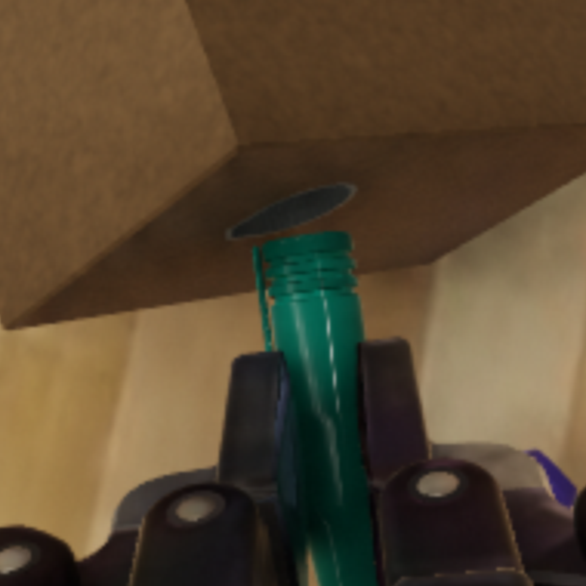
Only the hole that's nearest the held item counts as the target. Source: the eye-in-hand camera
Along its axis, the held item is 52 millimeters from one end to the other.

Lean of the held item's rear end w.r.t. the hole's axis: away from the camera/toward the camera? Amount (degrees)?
Away, 9°

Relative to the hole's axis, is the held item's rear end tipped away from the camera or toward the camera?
Away

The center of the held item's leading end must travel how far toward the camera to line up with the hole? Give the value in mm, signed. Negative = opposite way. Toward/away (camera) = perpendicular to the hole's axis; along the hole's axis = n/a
0
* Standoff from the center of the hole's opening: 4 mm
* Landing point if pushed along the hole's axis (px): [290, 212]

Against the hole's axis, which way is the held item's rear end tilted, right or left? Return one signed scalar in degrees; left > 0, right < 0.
12

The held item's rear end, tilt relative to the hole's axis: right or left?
Left
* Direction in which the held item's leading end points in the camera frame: [-0.14, -0.98, 0.14]
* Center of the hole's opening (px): [290, 213]
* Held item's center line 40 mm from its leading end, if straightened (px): [412, 532]
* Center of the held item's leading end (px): [300, 238]
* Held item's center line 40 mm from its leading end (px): [345, 545]
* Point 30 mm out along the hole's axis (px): [372, 426]
